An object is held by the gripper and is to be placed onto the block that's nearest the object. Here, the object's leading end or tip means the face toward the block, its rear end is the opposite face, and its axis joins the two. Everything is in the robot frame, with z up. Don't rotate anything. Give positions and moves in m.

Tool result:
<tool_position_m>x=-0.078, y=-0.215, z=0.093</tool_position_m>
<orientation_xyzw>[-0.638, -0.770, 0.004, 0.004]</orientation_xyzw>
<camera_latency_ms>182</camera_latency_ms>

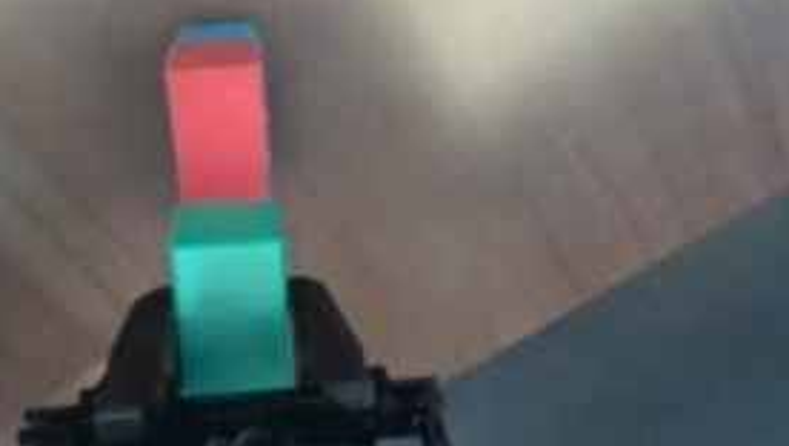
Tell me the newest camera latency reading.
182 ms
